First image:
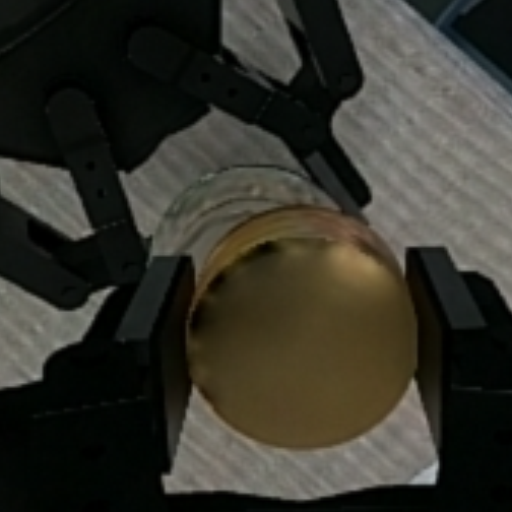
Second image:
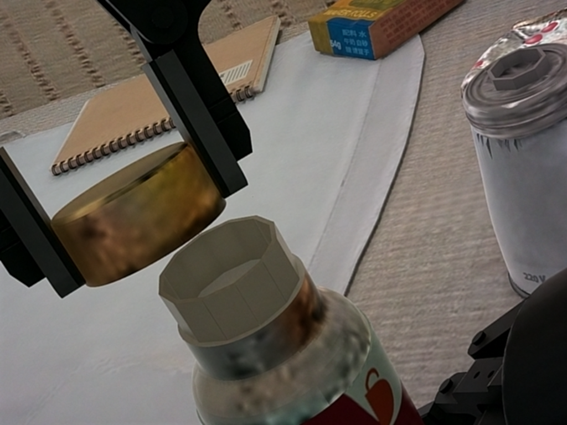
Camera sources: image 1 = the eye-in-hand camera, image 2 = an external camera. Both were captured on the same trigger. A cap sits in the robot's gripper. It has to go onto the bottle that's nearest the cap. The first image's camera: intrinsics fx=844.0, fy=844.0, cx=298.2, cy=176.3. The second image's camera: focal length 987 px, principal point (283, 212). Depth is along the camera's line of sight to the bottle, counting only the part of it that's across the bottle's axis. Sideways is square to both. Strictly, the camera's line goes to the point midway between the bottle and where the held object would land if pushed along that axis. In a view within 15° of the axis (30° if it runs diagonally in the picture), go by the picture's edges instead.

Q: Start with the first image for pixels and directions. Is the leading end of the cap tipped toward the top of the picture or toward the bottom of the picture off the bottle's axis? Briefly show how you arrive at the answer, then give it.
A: Leading end at (301, 306)
10 mm back along its center line: (302, 329)
If it were straight, that would be at (303, 315)
The difference has a component of 13.4 px toward the bottom of the picture
At about 5.57 px/mm, that's 13.4 / 5.57 = 2.4 mm
Its rear end leans asin(2.4 / 10) = 14° that way, so its leading end points toward the top of the picture
Final answer: Up
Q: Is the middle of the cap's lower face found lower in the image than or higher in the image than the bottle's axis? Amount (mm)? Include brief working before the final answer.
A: Leading end at (301, 306), bottle at (247, 295)
Gap along the axis ≈ 12.4 mm
Pushed straight on, it lands at (300, 295)
Its miss has a component of 1.0 px toward the bottom of the picture
Scale that way ≈ 4.86 px/mm
Offset = 1.0 / 4.86 = 0.2 mm
Final answer: Lower, 0.2 mm
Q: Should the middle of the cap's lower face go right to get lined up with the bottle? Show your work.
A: Leading end at (301, 306), bottle at (247, 295)
Gap along the axis ≈ 12.4 mm
Pushed straight on, it lands at (300, 295)
Its miss has a component of 52.8 px right
Scale that way ≈ 4.88 px/mm
Offset = 52.8 / 4.88 = 10.8 mm
Final answer: No
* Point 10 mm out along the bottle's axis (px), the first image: (245, 303)
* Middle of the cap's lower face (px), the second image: (156, 243)
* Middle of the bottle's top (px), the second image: (216, 257)
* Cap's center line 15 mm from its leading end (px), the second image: (126, 192)
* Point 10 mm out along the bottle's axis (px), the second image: (198, 227)
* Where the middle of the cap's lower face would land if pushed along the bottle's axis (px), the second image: (180, 279)
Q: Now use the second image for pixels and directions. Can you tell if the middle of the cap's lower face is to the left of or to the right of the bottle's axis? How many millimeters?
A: Left, 10.8 mm
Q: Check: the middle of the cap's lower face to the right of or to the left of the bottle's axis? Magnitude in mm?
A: Left, 10.8 mm
